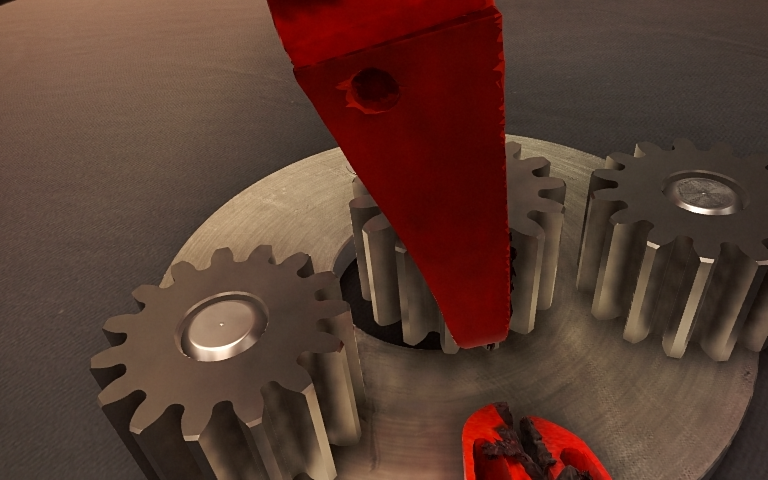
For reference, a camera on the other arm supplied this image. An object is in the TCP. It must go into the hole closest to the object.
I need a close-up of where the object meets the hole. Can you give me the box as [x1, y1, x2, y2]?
[328, 40, 768, 480]
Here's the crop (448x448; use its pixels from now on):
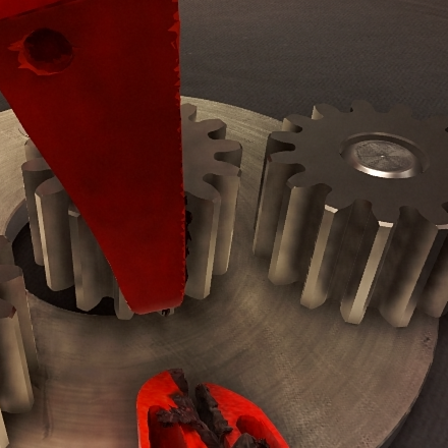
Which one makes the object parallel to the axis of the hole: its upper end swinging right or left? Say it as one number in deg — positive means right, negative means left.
-0.5
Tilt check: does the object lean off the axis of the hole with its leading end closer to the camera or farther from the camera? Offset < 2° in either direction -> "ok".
ok
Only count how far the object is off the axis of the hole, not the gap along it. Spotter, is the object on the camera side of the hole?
Yes
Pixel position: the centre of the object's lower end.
[130, 244]
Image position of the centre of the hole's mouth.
[108, 232]
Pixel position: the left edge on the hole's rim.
[3, 234]
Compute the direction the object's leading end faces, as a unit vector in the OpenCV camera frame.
[0.08, 0.76, 0.64]
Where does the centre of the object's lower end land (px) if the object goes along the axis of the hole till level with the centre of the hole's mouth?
[130, 258]
